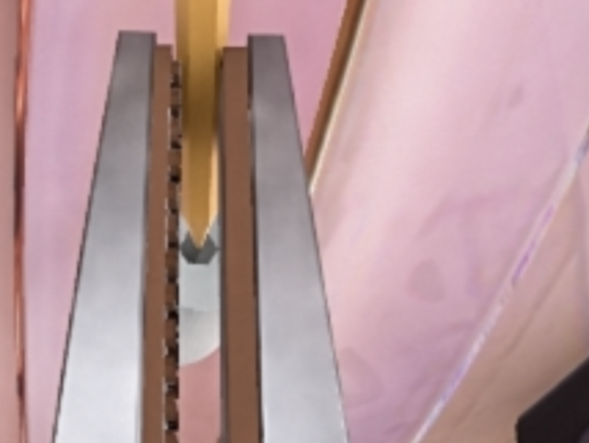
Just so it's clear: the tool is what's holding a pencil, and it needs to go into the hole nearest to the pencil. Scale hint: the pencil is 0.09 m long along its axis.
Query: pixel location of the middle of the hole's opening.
(197, 248)
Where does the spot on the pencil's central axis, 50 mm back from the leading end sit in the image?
(200, 72)
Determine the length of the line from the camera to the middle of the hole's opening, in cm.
14.6 cm
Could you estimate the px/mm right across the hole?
5.7
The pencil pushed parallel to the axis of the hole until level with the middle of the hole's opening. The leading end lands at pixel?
(198, 247)
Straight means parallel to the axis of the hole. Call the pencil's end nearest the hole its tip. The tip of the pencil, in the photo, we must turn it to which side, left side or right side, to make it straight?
left
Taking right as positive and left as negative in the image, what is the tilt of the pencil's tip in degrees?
9°
